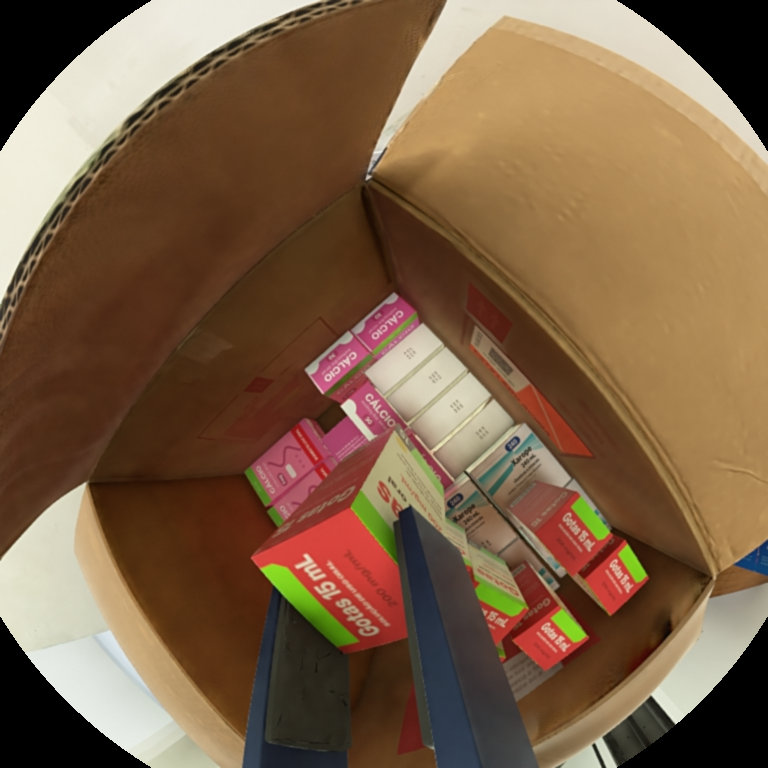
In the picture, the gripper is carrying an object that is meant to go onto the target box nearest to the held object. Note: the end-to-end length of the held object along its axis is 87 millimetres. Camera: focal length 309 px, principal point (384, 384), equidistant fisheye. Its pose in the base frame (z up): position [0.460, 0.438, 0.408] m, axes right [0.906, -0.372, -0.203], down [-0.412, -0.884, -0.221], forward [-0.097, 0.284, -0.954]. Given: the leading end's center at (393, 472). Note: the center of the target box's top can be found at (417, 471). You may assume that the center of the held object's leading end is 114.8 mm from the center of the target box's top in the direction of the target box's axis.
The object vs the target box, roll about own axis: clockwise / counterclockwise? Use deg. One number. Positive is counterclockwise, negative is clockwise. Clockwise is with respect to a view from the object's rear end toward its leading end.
-7
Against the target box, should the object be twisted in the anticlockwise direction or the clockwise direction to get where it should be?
anticlockwise
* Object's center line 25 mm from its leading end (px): (385, 493)
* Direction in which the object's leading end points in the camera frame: [0.15, -0.07, 0.99]
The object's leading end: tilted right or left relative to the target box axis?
Left
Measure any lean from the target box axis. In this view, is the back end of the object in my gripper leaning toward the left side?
No
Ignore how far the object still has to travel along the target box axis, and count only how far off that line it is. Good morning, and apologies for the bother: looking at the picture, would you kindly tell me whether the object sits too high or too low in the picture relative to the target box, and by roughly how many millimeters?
Too high, by 5.5 mm
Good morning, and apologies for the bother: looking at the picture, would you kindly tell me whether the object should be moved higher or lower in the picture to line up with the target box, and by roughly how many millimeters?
Lower, by 5.5 mm
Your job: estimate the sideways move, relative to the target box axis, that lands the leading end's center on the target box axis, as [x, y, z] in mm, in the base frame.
[-1.1, -5.5, 0.0]
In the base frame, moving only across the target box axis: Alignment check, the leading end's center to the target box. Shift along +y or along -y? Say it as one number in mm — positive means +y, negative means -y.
-5.5
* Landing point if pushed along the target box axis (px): (416, 464)
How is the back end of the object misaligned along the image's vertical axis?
Tilted down
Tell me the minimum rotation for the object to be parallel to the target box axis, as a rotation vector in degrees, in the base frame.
[-17, 4, 0]
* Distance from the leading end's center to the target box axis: 5.6 mm
